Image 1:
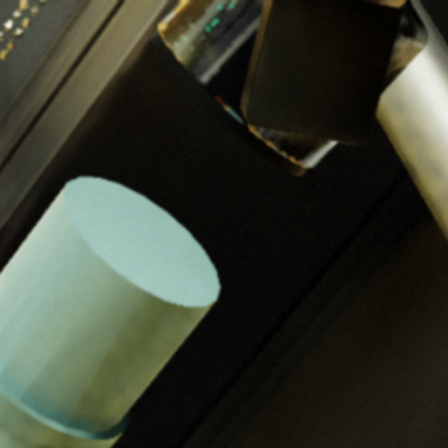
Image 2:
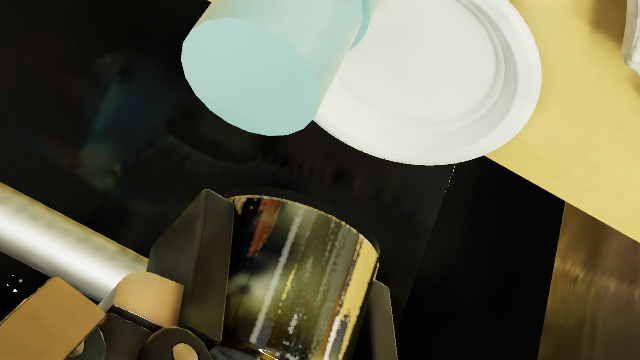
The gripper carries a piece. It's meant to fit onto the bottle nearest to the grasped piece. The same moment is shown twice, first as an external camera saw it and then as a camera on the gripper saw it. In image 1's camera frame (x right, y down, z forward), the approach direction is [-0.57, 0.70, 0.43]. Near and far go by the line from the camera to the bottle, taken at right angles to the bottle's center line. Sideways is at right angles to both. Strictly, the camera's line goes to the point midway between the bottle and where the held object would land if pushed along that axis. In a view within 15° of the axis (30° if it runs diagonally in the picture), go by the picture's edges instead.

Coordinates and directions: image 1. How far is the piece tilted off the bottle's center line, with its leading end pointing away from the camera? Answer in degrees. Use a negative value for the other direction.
-10

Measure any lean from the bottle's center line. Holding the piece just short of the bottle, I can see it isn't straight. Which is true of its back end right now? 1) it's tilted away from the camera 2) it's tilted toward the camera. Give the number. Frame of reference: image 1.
1

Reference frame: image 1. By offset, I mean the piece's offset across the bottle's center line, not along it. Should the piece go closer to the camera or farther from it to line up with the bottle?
Closer

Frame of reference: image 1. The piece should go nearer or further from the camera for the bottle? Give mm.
Nearer, 29 mm.

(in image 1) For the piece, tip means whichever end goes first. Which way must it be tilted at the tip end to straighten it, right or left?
right
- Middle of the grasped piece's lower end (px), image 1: (226, 106)
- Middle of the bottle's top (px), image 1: (143, 239)
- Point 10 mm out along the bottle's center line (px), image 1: (177, 196)
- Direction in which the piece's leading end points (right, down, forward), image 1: [-0.66, 0.70, 0.27]
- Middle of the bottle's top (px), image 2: (248, 81)
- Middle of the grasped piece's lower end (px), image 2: (299, 229)
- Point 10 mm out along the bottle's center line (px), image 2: (230, 112)
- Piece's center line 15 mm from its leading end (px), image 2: (277, 291)
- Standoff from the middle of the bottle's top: 18 mm
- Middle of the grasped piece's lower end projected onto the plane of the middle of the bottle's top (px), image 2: (326, 171)
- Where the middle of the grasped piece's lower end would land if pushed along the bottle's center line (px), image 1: (169, 180)

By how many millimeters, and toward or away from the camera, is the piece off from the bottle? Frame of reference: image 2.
15 mm away from the camera.

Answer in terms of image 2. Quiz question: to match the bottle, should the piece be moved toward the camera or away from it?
Toward it

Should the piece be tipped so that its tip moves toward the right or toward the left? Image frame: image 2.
Its tip should move toward the right.
